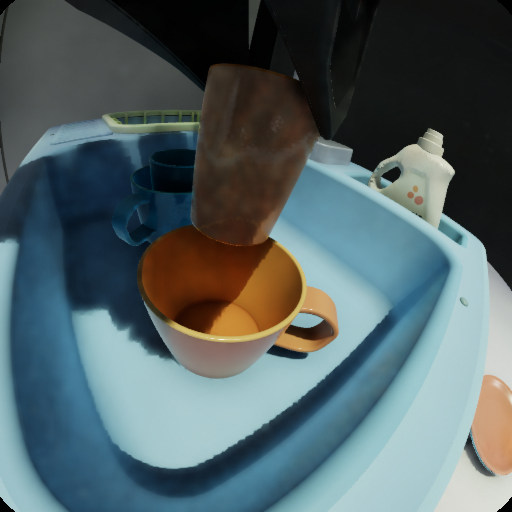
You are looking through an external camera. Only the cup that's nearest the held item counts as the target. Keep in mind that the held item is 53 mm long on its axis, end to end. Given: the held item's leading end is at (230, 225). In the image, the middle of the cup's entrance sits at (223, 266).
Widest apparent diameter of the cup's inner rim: 161 px
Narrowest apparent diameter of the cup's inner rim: 110 px
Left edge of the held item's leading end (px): (190, 215)
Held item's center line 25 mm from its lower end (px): (248, 161)
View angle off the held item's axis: 64°
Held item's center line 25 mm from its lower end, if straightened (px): (240, 160)
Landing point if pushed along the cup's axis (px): (227, 240)
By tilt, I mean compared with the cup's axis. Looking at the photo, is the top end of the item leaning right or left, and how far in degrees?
Right, 6°
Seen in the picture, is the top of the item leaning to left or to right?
right
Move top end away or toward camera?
toward
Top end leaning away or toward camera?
away
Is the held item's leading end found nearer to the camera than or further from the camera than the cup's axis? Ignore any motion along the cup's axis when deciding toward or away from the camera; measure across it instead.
Further
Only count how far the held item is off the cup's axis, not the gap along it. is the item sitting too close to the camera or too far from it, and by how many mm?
too far from the camera, 16.0 mm
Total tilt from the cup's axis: 8°
